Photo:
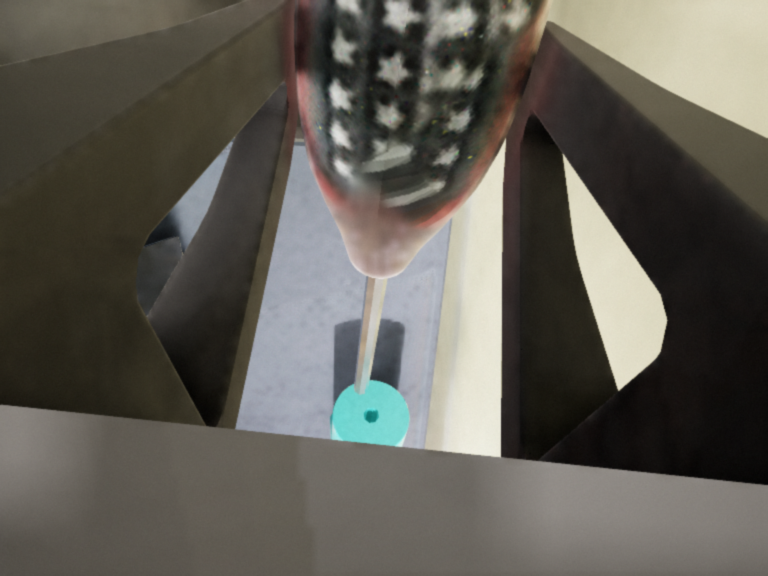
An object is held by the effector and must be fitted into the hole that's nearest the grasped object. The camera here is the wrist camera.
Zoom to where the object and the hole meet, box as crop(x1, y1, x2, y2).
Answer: crop(300, 320, 410, 430)
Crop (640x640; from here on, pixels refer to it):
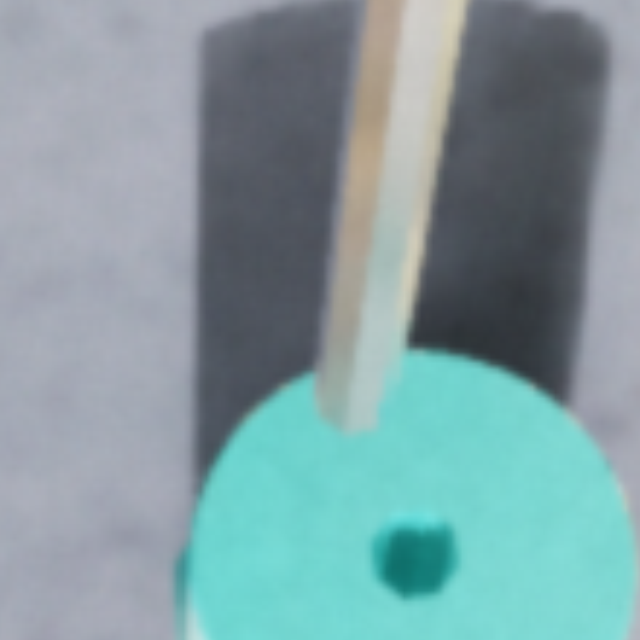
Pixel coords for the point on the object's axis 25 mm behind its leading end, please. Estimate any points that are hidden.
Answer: (377, 240)
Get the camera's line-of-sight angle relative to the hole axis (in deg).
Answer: 22
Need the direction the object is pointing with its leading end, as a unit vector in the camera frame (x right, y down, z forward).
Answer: [-0.09, 0.51, 0.85]
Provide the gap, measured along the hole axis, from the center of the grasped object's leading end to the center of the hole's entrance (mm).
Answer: 27
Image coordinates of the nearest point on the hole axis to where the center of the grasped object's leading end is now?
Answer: (443, 389)
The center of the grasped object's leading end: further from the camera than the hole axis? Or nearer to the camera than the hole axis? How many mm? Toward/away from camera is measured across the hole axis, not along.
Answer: 2 mm nearer
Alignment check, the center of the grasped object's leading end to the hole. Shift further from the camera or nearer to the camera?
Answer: Further
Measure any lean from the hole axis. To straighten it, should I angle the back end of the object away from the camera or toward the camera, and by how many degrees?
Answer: Away from the camera, 4 degrees
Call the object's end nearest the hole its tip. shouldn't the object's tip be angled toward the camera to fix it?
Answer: yes
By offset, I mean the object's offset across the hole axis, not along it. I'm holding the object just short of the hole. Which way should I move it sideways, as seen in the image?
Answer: Right.
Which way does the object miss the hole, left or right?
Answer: left
